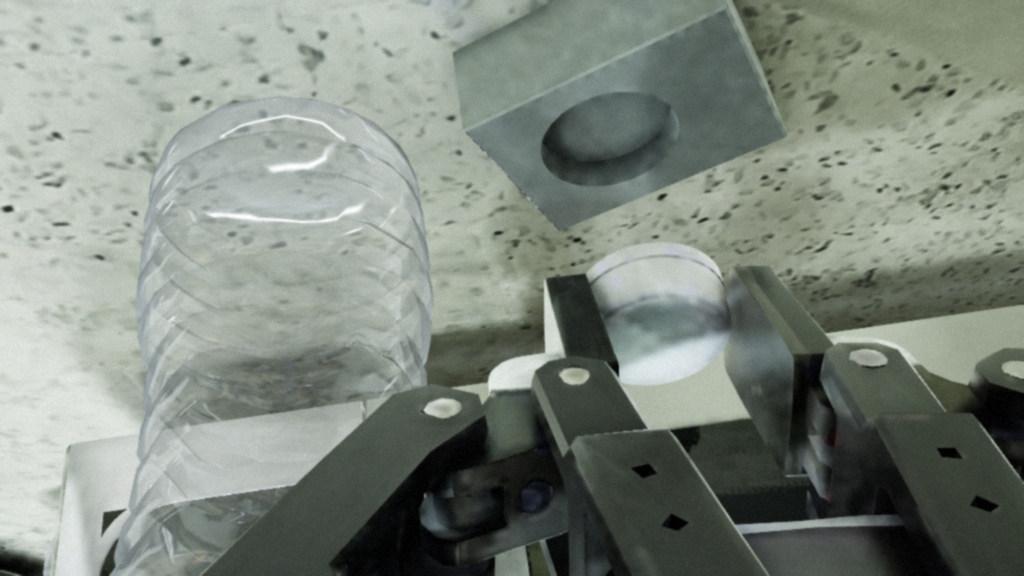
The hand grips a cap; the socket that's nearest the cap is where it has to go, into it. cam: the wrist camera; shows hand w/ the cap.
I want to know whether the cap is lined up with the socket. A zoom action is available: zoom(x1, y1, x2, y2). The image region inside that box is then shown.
zoom(360, 80, 820, 540)
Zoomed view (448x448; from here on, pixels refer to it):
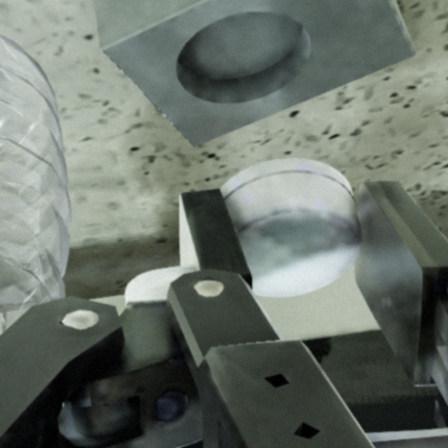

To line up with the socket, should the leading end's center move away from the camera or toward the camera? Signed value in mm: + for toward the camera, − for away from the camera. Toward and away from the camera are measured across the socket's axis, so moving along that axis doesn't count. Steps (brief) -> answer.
Leading end at (280, 208), socket at (243, 60)
Gap along the axis ≈ 35.8 mm
Pushed straight in, it lands at (245, 66)
Its miss has a component of 6.2 px away from the camera
Scale that way ≈ 2.97 px/mm
Offset = 6.2 / 2.97 = 2.1 mm
Answer: +2.1

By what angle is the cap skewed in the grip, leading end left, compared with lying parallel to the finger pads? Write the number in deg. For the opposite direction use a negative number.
0

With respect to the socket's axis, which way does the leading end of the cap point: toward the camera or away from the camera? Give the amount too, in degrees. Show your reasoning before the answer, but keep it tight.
Leading end at (280, 208)
10 mm back along its center line: (289, 248)
If it were straight, that would be at (290, 254)
The difference has a component of 4.9 px toward the camera
At about 2.43 px/mm, that's 4.9 / 2.43 = 2.0 mm
Its back end leans asin(2.0 / 10) = 12° that way, so its leading end points away from the camera
Answer: away, 12°
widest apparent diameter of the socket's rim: 137 px
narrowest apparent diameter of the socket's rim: 87 px
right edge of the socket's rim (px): (311, 42)
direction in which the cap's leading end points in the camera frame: [-0.08, -0.73, 0.68]
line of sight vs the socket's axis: 51°
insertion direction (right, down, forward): [-0.13, -0.84, 0.52]
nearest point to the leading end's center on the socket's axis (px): (277, 203)
